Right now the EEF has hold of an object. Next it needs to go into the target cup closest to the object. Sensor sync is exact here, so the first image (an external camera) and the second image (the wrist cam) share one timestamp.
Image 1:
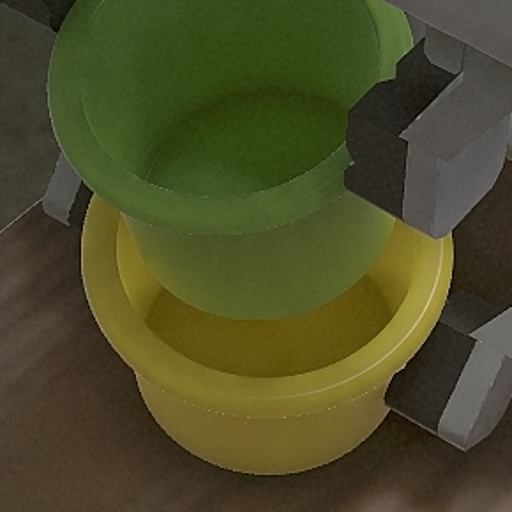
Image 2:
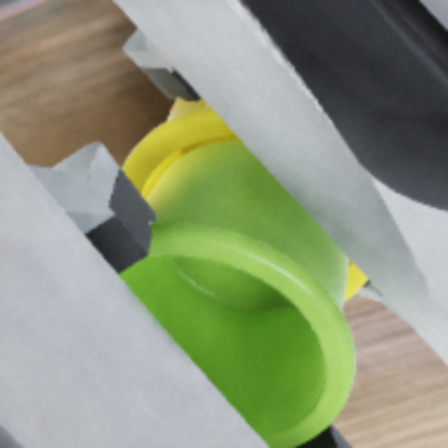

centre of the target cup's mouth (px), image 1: (267, 242)
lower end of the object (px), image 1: (264, 203)
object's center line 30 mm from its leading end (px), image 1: (235, 93)
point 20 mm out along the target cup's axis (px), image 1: (264, 173)
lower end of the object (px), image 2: (250, 228)
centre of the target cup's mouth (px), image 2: (247, 229)
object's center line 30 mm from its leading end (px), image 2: (211, 328)
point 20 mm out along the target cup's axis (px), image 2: (234, 297)
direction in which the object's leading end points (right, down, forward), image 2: [0.25, -0.44, 0.87]
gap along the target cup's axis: 4.4 mm
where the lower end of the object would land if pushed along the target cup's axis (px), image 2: (253, 214)
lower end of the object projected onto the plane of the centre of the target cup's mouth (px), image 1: (265, 218)
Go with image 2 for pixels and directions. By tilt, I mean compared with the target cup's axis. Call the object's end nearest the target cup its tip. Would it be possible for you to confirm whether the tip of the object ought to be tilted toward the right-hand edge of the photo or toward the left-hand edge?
It ought to be tilted toward the left-hand edge.
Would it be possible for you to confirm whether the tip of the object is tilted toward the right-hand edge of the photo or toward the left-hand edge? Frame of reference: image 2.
It is tilted toward the right-hand edge.
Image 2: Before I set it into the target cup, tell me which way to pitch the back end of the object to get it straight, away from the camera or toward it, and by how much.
Away from the camera by 2°
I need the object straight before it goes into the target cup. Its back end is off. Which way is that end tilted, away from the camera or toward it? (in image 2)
Toward the camera.
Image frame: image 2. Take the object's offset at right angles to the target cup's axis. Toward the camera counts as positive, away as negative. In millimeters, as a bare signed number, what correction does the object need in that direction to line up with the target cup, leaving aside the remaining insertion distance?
-4.0
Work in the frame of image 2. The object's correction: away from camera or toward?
Away from the camera.
